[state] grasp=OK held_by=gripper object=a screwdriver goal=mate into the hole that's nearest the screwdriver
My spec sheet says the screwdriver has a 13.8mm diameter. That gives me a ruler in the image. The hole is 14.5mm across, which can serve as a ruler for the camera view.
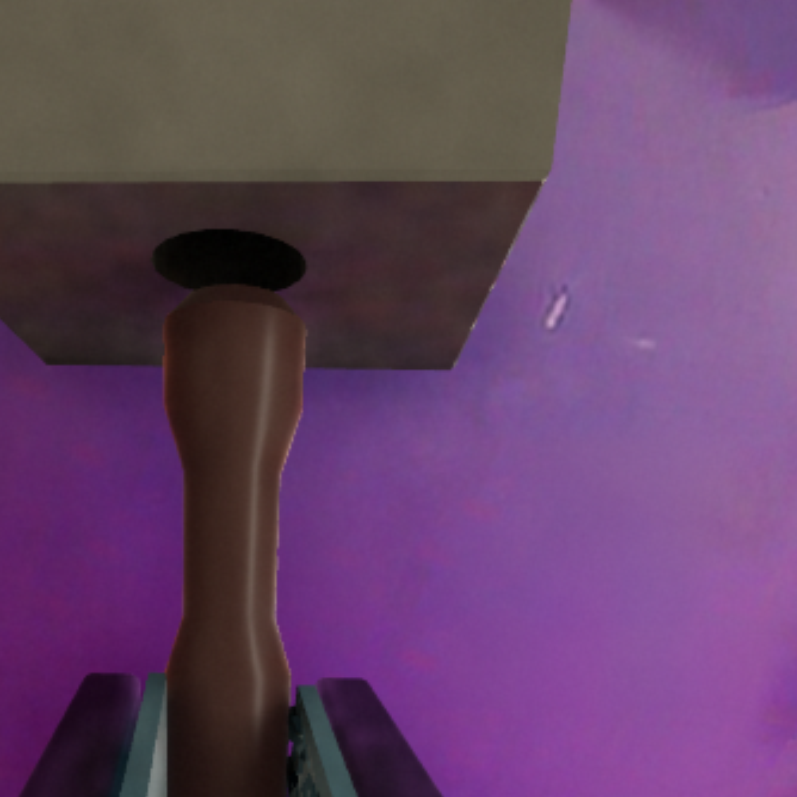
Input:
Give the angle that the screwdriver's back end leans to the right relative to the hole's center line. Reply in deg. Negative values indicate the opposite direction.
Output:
1
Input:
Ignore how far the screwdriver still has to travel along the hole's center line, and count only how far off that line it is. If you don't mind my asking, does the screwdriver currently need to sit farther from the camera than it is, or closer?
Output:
closer
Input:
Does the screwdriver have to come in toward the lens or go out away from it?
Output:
in
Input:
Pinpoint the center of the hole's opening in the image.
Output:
(229, 265)
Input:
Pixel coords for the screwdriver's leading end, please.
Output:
(235, 304)
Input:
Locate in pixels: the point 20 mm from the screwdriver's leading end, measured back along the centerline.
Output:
(231, 526)
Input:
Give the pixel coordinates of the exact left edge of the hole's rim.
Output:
(151, 261)
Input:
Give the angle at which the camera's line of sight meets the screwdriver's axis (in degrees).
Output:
72
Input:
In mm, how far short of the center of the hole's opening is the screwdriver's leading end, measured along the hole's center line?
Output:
2.6 mm
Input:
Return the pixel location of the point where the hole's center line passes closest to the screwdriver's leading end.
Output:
(228, 296)
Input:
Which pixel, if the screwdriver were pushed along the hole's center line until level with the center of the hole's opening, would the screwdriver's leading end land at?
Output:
(236, 273)
